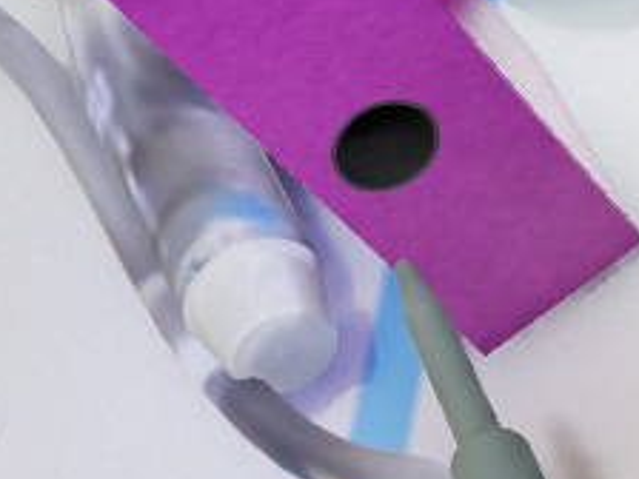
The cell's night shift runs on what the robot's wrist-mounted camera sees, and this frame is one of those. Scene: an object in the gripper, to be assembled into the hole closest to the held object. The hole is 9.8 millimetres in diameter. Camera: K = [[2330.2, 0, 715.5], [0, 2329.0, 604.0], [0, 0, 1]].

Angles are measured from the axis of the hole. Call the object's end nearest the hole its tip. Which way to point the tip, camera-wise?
Toward the camera.
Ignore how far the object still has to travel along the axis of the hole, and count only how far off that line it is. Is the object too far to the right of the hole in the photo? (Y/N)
N
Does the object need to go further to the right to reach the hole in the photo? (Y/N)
Y
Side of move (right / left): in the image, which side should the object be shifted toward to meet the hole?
Right
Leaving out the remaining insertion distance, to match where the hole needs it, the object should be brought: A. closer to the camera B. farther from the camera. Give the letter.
A
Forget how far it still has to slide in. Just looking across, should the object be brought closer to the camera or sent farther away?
closer
